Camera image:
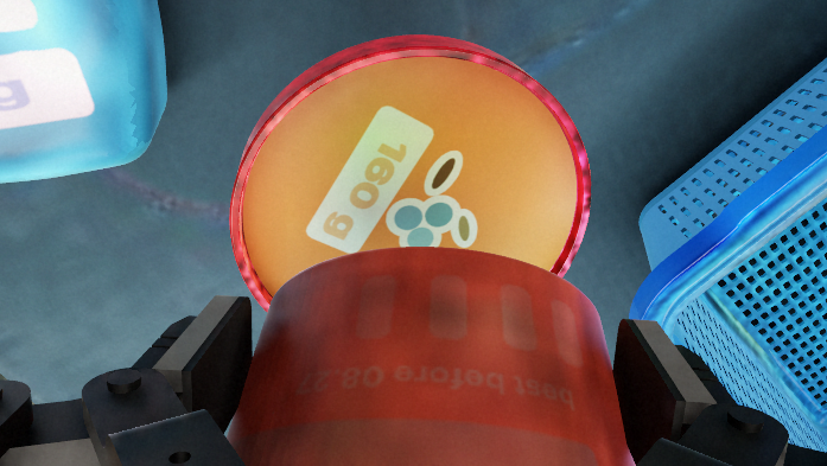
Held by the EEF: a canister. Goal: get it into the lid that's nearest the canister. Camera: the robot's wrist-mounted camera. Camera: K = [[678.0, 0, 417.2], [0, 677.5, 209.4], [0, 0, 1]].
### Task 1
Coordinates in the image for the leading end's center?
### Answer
(433, 328)
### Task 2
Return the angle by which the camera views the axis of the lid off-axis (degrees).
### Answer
32.8°
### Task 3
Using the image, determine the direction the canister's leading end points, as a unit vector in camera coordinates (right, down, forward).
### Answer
[0.05, -0.82, 0.57]
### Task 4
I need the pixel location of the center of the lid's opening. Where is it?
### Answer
(417, 226)
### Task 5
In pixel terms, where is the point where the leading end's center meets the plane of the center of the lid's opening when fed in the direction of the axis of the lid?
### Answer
(404, 230)
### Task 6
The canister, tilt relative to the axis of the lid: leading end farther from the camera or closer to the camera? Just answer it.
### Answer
Closer
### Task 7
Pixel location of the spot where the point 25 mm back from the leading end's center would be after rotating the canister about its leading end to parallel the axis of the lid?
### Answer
(454, 400)
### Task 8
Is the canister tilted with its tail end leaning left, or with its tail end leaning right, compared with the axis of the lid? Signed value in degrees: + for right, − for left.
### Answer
-17.5
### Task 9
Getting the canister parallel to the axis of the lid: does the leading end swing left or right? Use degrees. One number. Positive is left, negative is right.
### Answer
+17.5
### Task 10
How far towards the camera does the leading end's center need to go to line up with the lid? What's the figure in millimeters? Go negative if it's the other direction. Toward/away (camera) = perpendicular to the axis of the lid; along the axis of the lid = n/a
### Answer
0
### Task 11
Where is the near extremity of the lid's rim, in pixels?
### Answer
(369, 64)
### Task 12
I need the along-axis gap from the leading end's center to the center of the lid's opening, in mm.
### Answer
48 mm
